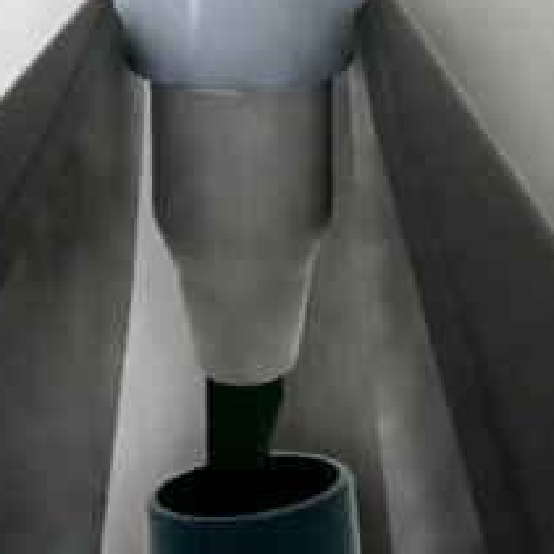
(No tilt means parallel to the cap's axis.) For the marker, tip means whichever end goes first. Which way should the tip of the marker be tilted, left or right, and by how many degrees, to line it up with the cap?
Right, 4 degrees
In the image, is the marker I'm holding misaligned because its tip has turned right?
No
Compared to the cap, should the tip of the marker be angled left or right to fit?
Right.
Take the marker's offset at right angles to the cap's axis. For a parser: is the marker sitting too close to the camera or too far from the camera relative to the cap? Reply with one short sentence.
It is too close to the camera.
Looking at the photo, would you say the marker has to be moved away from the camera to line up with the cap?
Yes
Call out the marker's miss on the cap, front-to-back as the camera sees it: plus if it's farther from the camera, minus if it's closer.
-9 mm
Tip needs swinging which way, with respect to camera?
Toward the camera.
